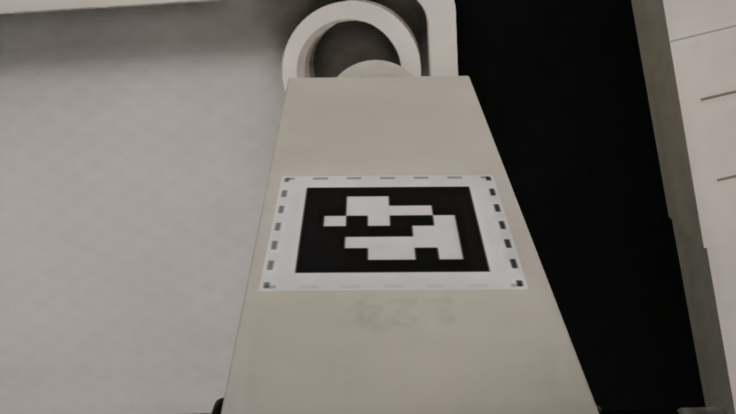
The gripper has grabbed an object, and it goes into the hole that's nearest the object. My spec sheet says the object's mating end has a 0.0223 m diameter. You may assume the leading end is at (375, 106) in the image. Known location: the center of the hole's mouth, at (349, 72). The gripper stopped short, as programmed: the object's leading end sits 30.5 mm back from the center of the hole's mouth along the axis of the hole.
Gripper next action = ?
Tilt the object's back end 4 degrees left and 13 degrees toward the top of the picture, pivoting on its leading end. Move the object 7.5 mm left and 3.9 mm toward the top of the picture. Then push it straight in.
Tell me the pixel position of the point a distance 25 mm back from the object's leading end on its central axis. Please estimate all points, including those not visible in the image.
(378, 157)
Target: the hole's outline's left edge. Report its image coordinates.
(297, 72)
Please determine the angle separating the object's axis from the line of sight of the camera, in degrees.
21
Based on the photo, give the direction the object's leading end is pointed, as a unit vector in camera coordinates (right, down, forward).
[-0.02, -0.46, 0.89]
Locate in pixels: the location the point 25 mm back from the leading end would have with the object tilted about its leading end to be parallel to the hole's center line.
(368, 126)
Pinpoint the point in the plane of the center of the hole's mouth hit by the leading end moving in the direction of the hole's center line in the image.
(381, 89)
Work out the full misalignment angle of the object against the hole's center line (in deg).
14
